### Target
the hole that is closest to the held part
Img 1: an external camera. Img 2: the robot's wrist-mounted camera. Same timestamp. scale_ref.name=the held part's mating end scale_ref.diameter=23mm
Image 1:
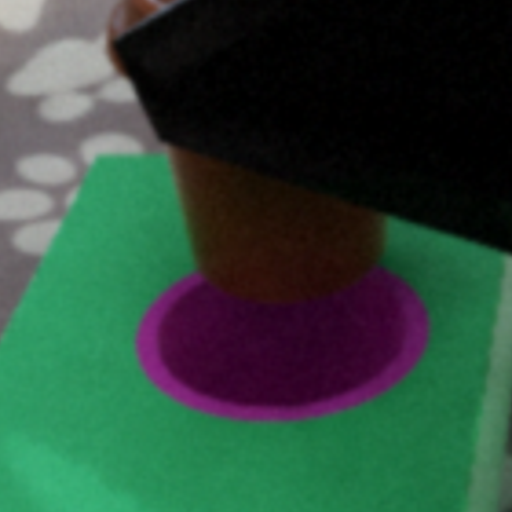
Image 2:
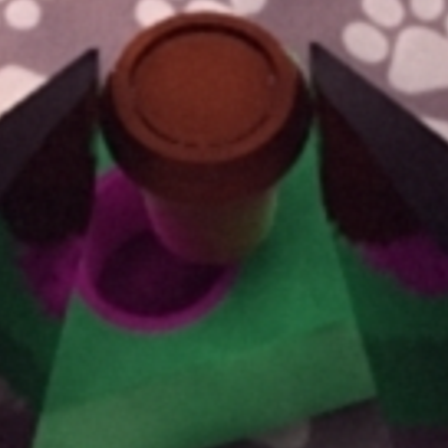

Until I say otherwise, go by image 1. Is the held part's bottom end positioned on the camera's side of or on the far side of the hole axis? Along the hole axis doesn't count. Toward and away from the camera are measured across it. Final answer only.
Far side
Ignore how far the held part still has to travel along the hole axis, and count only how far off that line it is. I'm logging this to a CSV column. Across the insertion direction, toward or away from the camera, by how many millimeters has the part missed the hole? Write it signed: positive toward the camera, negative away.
-10
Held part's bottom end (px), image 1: [289, 256]
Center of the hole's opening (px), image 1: [279, 329]
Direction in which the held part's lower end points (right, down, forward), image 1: [0.21, 0.80, 0.56]
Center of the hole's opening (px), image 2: [154, 236]
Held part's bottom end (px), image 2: [211, 208]
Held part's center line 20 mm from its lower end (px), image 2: [206, 132]
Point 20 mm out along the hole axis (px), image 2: [141, 165]
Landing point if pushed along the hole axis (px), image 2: [212, 215]
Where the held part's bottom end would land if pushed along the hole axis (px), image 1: [291, 272]
